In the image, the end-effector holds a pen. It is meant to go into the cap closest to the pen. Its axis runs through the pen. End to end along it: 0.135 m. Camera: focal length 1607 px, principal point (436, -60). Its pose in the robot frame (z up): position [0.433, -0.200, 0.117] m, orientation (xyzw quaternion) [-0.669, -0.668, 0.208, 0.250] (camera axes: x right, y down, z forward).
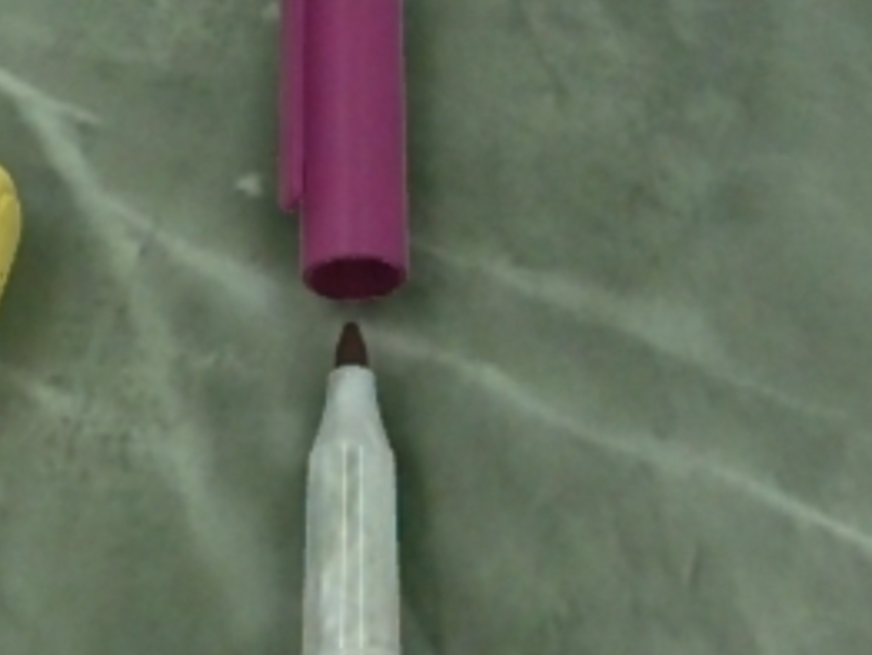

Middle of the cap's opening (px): (354, 278)
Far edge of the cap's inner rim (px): (355, 298)
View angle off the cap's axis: 64.3°
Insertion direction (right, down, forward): [-0.05, -0.79, 0.61]

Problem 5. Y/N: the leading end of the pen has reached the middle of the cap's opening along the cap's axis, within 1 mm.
No
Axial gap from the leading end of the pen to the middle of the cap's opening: 5.5 mm
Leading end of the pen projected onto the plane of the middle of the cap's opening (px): (350, 272)

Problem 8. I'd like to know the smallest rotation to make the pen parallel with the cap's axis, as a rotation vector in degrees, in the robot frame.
[0, 3, 1]

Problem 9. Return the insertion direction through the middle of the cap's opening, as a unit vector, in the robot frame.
[-1.00, -0.03, 0.00]

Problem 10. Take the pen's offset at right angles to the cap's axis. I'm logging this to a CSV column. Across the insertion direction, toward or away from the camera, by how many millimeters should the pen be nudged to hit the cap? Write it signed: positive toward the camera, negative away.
-1.6

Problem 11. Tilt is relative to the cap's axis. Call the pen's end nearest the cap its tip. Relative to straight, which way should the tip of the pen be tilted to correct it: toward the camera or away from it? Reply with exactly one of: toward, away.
toward

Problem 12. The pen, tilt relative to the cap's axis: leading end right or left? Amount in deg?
Right, 0.8°

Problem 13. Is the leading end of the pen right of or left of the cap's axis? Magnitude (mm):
Left, 0.4 mm

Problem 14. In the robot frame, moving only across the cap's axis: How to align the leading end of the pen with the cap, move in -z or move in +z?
-z

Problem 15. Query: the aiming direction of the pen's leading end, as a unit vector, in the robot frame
[-1.00, -0.01, -0.06]

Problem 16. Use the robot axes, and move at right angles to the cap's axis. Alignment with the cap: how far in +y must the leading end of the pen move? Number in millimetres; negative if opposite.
0.4
